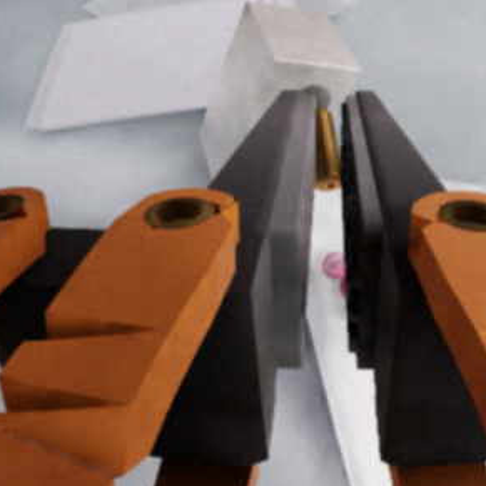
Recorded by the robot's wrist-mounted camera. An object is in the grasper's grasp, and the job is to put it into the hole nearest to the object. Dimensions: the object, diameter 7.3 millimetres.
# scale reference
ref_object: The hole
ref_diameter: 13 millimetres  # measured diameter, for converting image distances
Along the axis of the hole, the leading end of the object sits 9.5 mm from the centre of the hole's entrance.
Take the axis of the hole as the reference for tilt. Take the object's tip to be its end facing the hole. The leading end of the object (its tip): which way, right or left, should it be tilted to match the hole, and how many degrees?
Left, 14°

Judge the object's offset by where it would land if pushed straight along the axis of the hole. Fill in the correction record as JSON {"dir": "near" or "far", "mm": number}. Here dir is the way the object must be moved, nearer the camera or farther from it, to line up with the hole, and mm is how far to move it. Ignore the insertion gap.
{"dir": "far", "mm": 5}

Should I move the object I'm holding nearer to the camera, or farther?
I should move it farther.

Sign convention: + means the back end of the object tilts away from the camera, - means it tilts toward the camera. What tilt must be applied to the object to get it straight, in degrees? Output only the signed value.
-6

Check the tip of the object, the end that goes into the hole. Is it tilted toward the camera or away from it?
Toward the camera
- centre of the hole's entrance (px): [307, 104]
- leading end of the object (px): [316, 115]
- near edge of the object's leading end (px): [312, 107]
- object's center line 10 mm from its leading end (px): [323, 150]
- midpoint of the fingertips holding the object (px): [328, 140]
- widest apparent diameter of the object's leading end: 30 px
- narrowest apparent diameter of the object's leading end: 16 px
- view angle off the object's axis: 57°
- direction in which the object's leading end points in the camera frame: [-0.15, -0.89, 0.43]
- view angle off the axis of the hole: 48°
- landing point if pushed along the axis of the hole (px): [304, 90]
